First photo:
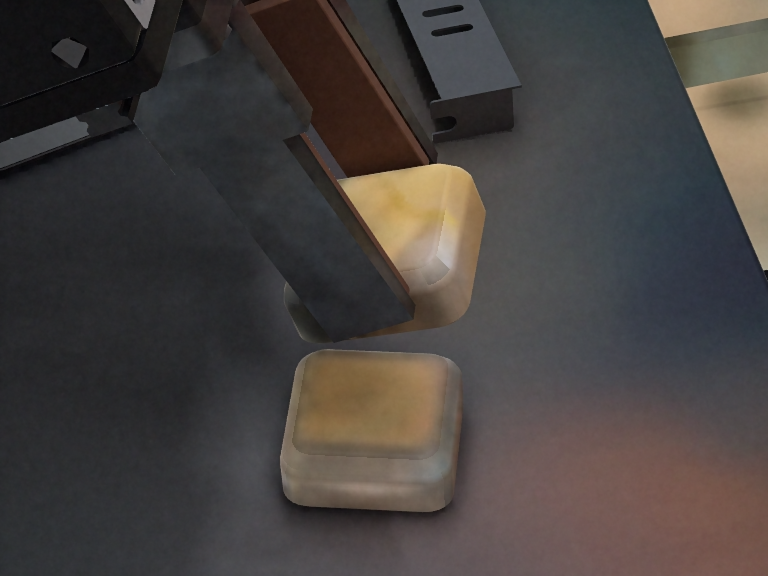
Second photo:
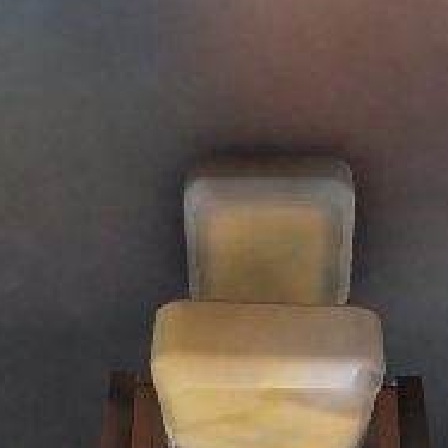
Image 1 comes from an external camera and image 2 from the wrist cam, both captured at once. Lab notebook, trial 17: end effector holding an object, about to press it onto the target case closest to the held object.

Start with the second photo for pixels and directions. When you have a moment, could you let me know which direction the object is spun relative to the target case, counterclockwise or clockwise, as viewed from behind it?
Clockwise
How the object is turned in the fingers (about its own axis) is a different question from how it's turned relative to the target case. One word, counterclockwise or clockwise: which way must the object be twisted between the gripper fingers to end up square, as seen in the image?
counterclockwise
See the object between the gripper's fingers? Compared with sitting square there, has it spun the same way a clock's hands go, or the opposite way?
It has spun the same way as a clock's hands, by 2°.
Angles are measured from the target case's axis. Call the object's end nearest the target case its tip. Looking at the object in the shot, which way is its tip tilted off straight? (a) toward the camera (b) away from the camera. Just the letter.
a
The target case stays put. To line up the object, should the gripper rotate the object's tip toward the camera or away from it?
Rotate the tip 16° away from the camera.
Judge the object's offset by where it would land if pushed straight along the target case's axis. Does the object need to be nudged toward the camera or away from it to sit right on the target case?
Away from it
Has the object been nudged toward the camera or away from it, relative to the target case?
Toward it
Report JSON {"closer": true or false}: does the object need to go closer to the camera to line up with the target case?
{"closer": false}
